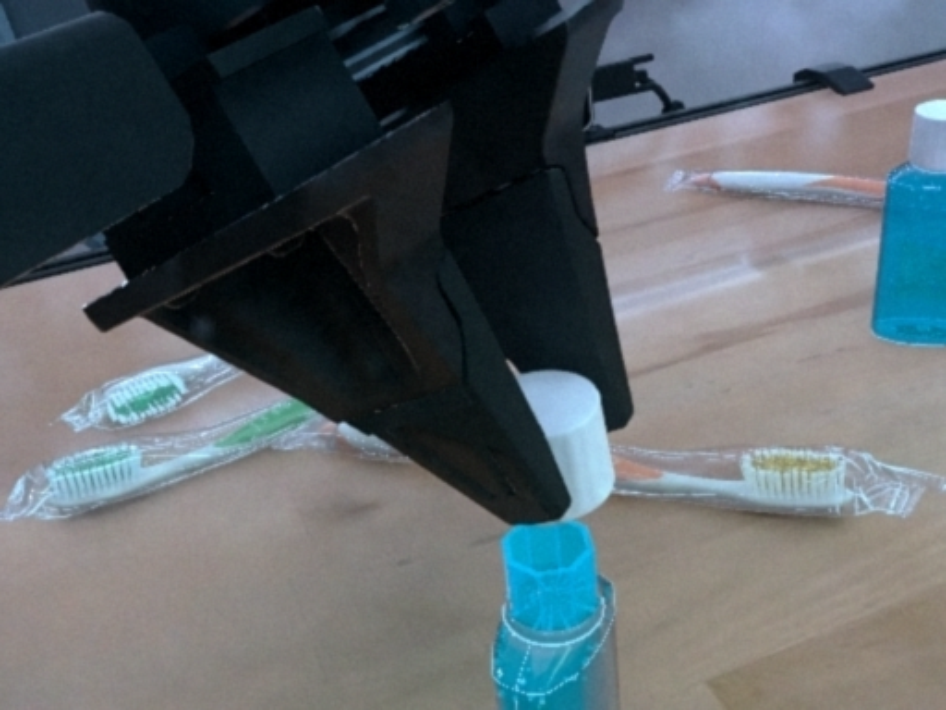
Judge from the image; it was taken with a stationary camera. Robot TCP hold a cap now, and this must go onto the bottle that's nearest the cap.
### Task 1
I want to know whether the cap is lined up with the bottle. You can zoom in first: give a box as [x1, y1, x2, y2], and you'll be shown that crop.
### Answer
[370, 390, 690, 710]
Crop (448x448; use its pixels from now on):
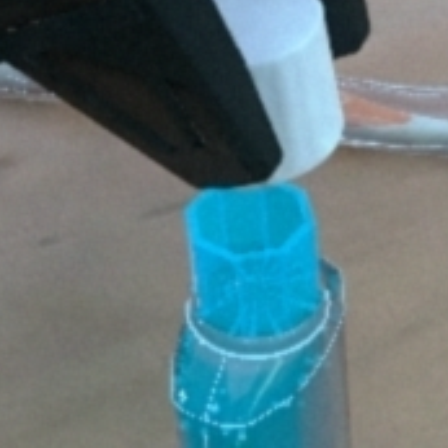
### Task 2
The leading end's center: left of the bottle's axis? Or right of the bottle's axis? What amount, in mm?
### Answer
right, 2 mm
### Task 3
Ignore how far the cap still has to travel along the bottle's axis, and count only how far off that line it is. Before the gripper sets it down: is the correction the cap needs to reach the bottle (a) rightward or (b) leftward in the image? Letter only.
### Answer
b
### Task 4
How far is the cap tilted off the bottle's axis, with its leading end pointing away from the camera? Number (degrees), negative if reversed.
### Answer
-1
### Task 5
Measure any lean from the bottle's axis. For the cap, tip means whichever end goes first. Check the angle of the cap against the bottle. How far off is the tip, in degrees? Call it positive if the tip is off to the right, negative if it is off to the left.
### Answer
+5°
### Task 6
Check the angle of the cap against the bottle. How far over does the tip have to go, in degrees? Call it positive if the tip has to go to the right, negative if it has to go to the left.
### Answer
-5°
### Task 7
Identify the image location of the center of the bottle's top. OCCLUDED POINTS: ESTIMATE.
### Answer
(250, 216)
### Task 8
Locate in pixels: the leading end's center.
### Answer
(255, 132)
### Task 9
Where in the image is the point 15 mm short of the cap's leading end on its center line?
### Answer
(238, 38)
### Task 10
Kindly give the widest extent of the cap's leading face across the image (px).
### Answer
177 px
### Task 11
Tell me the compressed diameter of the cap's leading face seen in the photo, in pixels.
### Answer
107 px
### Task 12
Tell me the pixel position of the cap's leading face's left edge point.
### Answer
(169, 145)
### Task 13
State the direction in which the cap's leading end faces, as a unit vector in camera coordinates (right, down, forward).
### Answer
[0.19, 0.85, 0.49]
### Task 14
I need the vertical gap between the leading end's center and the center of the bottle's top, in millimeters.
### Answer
14 mm
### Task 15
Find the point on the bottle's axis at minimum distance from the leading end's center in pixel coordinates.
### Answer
(242, 134)
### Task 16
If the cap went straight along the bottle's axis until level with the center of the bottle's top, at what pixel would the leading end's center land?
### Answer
(262, 215)
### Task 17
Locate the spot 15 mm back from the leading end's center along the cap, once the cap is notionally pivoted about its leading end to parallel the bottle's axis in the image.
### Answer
(248, 38)
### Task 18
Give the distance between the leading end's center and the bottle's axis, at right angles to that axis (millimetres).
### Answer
2 mm
